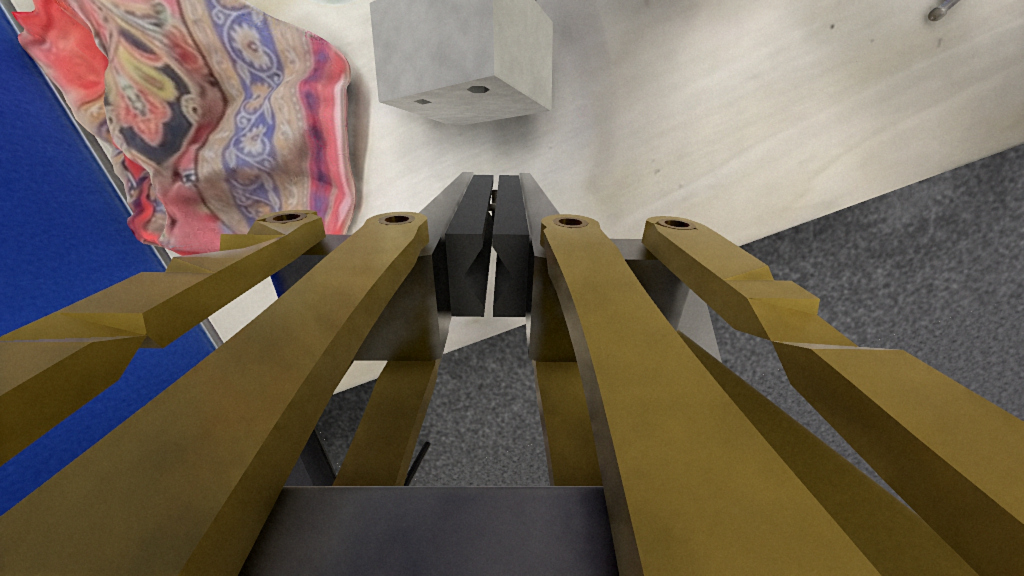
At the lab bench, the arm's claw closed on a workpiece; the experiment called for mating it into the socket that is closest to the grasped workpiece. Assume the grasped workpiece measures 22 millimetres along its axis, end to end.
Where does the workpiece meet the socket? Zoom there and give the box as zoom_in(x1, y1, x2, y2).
zoom_in(400, 30, 590, 220)
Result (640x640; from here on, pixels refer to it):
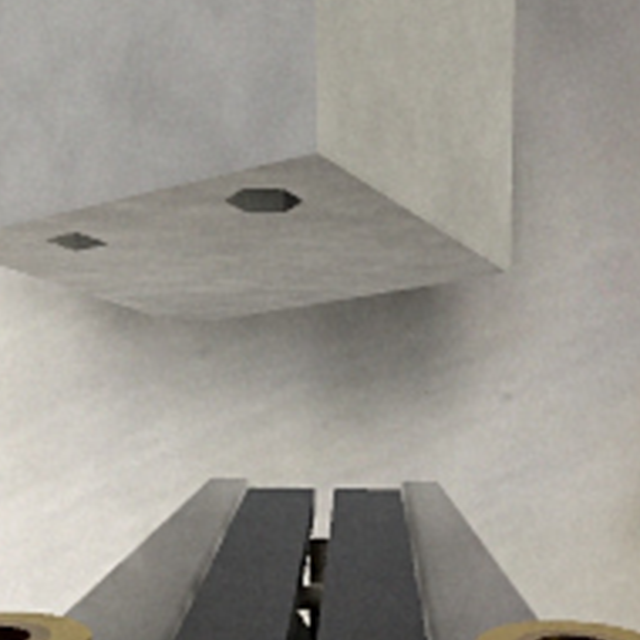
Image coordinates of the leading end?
(322, 538)
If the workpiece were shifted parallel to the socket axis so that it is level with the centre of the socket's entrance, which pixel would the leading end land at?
(315, 207)
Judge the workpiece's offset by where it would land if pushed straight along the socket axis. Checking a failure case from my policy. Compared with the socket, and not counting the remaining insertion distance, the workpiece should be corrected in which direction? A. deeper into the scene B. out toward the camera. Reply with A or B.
B
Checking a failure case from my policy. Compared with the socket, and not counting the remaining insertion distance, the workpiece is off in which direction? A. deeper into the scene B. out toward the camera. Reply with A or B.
A
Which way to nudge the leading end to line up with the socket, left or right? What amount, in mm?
left, 5.5 mm
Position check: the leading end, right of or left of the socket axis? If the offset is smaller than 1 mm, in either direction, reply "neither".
right
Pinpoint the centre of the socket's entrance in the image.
(264, 201)
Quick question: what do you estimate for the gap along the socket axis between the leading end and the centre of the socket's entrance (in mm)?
34.7 mm
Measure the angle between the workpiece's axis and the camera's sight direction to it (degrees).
84°
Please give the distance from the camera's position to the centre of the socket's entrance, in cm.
14.1 cm
